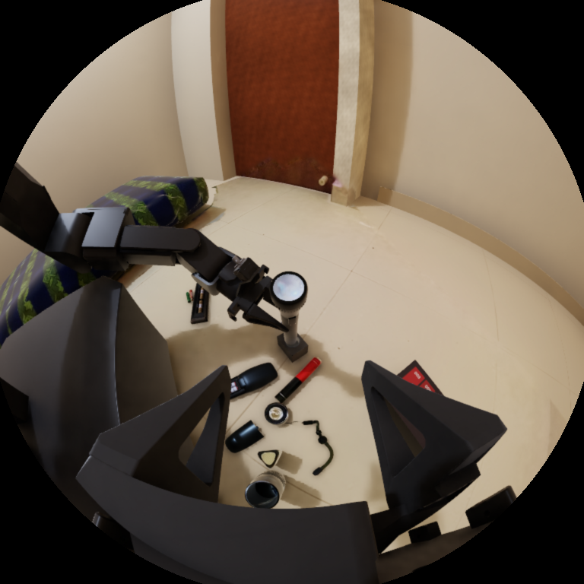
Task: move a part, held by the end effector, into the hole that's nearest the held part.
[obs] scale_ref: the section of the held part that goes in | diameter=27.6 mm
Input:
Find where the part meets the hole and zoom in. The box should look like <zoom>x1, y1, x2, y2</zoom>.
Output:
<zoom>230, 270, 330, 370</zoom>
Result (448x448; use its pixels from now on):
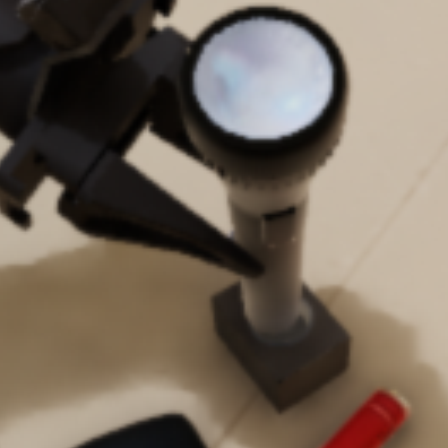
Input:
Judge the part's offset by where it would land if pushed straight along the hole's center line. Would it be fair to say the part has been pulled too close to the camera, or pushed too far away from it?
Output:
pushed
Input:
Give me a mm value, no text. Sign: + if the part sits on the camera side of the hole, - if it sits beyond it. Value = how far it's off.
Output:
-4
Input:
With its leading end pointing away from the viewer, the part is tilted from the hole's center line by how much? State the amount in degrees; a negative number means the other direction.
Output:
+15
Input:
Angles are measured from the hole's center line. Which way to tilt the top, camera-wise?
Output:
Away from the camera.
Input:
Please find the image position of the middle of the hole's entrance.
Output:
[280, 317]
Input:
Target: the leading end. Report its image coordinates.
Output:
[272, 308]
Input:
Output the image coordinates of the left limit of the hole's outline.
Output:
[251, 318]
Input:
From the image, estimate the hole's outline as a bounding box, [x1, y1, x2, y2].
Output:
[251, 293, 309, 343]
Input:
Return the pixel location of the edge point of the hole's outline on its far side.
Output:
[280, 292]
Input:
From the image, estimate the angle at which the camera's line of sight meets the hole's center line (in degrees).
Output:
29
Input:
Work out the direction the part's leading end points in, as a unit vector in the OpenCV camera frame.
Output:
[0.00, 0.46, 0.89]
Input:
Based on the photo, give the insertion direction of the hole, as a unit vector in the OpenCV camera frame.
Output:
[0.01, 0.68, 0.74]
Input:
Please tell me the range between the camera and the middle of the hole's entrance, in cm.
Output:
48.5 cm
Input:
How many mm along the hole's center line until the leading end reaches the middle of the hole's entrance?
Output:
Unclear at this size: probably 0 to 33 mm. A closer look would help.
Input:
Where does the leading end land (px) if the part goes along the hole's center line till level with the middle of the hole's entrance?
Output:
[272, 311]
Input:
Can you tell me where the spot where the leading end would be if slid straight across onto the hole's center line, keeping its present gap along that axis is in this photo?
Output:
[280, 314]
